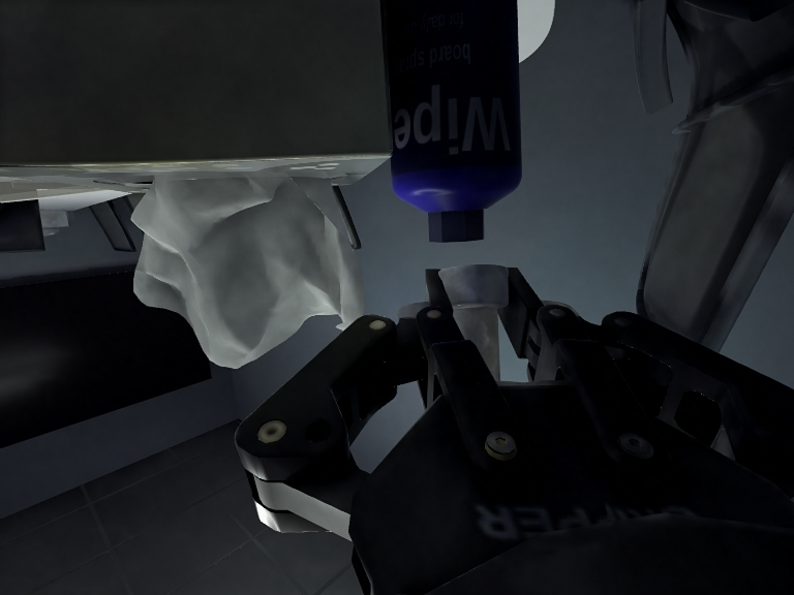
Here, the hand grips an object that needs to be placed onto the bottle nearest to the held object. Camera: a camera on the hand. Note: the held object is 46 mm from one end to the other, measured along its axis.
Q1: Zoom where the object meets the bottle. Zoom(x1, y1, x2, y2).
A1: zoom(380, 180, 560, 360)
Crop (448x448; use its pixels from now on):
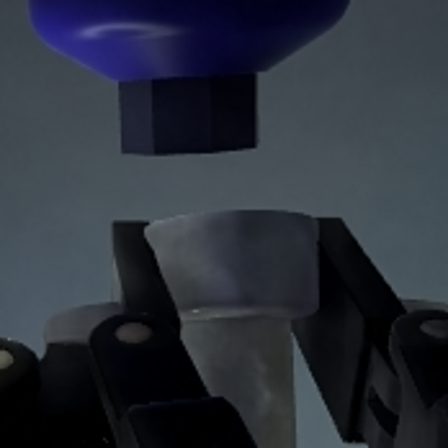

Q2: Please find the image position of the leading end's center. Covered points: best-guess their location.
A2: [228, 226]

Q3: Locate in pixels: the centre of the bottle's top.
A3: [190, 149]

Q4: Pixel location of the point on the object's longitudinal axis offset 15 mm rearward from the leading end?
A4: [233, 315]

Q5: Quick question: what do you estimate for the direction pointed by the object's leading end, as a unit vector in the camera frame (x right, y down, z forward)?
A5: [-0.02, -0.99, 0.12]

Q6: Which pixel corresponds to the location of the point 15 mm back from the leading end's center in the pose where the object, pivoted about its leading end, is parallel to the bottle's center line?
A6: [230, 313]

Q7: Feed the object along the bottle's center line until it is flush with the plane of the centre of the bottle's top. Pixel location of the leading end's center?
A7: [227, 147]

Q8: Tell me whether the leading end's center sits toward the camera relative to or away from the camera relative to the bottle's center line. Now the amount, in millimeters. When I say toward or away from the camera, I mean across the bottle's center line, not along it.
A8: Unclear from this view: somewhere between 13.0 mm toward and 10.0 mm away. A closer look or another angle would help.

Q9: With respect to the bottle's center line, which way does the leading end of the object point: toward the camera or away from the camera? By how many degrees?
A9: 19° away

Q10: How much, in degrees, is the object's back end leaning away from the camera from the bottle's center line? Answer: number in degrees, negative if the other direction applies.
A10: -19

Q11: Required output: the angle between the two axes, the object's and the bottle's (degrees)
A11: 19
